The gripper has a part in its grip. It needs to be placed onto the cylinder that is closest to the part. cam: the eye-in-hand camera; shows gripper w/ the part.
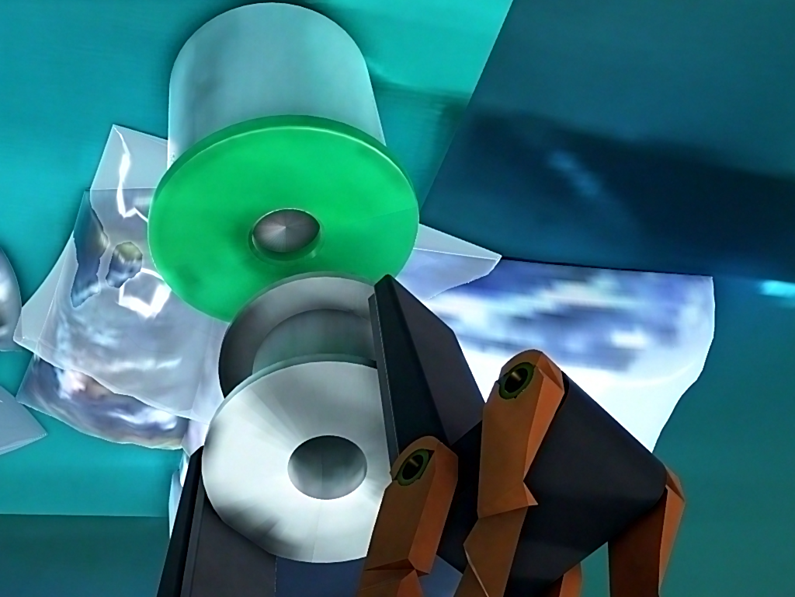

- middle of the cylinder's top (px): (287, 238)
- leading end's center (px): (325, 365)
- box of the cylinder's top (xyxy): [148, 124, 418, 330]
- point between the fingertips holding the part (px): (319, 392)
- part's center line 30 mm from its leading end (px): (326, 439)
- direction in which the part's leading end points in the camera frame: [-0.08, -0.45, 0.89]
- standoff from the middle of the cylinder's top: 24.9 mm
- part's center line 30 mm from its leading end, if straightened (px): (342, 470)
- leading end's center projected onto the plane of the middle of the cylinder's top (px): (313, 292)
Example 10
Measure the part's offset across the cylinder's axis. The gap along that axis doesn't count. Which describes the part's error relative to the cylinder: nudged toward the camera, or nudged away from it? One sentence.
It's nudged away from the camera.
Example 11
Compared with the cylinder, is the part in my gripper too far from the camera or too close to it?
It's too far from the camera.
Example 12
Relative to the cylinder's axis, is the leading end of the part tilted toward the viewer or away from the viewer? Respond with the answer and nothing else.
away
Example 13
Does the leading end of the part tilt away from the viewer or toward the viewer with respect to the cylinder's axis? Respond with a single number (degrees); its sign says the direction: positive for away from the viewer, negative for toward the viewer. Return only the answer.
19
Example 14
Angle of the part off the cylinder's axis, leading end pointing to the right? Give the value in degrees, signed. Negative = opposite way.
4
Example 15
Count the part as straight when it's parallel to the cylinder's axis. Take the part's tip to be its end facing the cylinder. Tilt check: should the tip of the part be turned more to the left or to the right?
left
